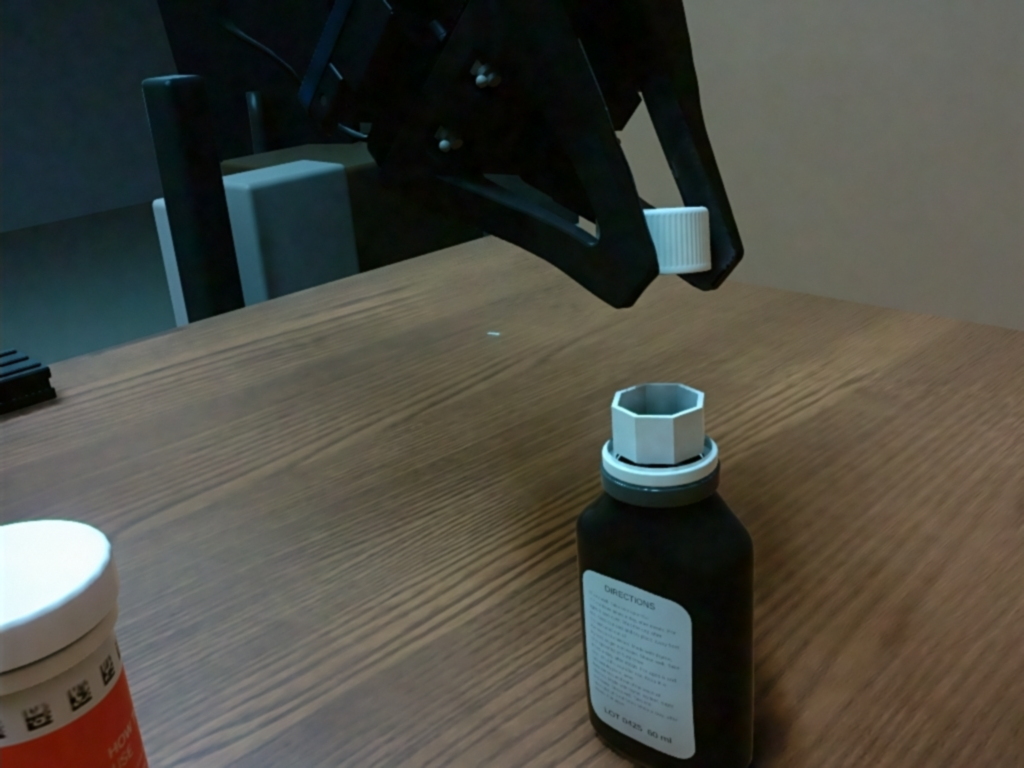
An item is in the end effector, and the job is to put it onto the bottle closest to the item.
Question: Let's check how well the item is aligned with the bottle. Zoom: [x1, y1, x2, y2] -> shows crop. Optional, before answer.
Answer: [430, 150, 790, 510]
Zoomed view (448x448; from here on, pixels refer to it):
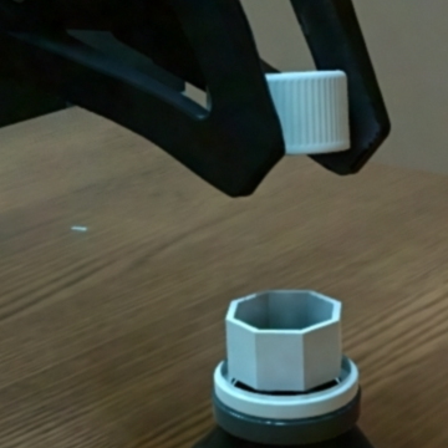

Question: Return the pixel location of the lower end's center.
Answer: (278, 151)

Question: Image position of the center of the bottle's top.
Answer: (283, 310)

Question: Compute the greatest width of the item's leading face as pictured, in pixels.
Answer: 143 px

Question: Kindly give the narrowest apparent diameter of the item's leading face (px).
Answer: 9 px

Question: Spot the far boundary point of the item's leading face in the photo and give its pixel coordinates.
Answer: (277, 146)

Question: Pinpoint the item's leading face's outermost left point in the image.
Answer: (207, 154)

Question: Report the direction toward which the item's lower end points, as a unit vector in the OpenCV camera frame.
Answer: [0.05, 0.98, 0.17]

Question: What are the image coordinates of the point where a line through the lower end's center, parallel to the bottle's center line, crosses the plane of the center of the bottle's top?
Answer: (281, 279)

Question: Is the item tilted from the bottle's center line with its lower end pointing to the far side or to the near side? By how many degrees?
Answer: Near side, 12°

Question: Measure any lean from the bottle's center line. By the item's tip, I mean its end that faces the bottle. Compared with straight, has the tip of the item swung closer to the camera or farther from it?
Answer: closer

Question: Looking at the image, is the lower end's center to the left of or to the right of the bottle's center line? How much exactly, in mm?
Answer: Left, 0.2 mm

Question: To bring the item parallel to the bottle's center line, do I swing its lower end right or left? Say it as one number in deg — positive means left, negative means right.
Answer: 0

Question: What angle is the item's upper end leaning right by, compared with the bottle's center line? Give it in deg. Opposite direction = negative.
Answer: 0

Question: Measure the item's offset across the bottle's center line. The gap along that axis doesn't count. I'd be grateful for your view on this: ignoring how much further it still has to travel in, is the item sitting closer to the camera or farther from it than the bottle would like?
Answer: farther
